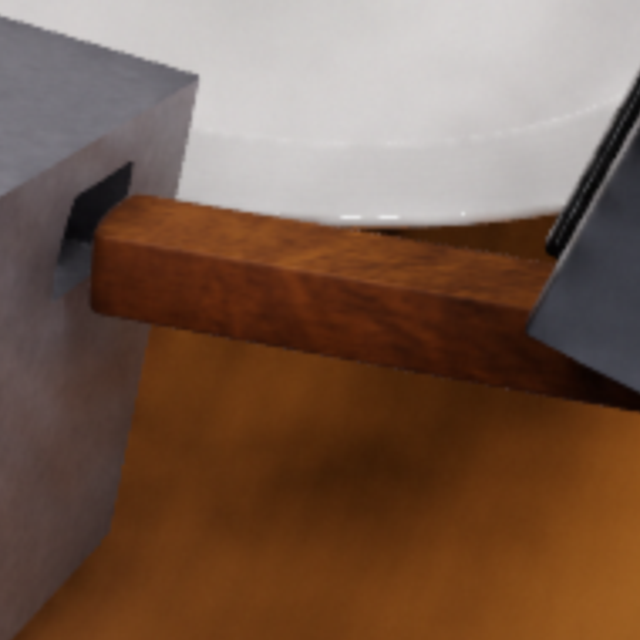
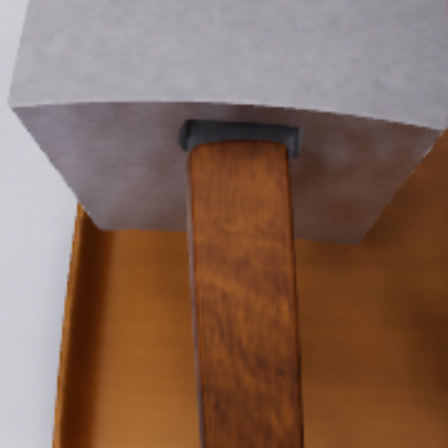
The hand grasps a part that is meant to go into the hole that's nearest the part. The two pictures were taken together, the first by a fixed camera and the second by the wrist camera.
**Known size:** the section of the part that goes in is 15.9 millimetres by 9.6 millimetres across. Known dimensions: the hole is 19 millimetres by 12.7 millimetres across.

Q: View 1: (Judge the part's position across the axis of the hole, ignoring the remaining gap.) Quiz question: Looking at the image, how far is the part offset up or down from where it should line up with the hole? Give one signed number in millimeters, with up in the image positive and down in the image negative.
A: -1.9 mm
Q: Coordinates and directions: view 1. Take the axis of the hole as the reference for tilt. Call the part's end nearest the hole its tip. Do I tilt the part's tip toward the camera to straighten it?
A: No.
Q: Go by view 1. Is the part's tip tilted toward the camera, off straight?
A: Yes.
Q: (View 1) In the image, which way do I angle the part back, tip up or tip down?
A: Tip up
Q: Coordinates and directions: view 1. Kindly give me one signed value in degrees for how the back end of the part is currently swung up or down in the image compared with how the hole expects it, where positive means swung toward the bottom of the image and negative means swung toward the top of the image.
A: -9°
